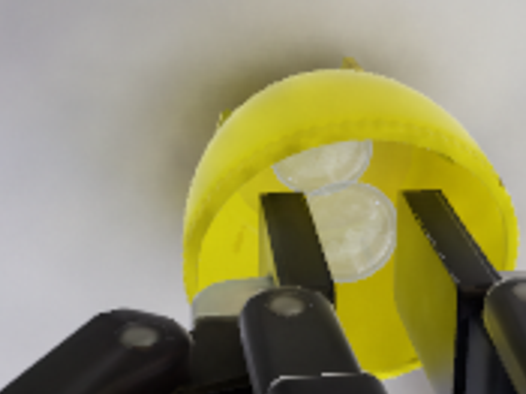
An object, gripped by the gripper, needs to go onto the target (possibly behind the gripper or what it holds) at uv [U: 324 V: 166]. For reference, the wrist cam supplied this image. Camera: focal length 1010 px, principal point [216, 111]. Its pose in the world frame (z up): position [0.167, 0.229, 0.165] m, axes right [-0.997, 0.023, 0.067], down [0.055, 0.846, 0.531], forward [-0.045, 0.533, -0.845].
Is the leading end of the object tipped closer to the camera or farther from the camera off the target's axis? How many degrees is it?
Farther, 1°
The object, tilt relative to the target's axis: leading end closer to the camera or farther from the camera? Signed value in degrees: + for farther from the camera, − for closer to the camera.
+1
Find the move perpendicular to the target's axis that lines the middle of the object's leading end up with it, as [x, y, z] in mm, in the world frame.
[-0.3, 1.6, 0.0]
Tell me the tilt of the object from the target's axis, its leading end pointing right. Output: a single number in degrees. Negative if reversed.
0
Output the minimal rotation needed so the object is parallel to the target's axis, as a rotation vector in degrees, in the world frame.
[-1, 0, 0]
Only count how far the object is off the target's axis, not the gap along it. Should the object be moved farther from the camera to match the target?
Yes
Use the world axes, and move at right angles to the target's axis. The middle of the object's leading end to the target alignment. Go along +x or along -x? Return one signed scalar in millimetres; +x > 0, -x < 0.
-0.3
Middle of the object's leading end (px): [341, 223]
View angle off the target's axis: 37°
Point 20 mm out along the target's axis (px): [343, 232]
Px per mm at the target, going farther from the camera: 4.2
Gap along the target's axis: 19.5 mm
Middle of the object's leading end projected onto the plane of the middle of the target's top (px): [323, 159]
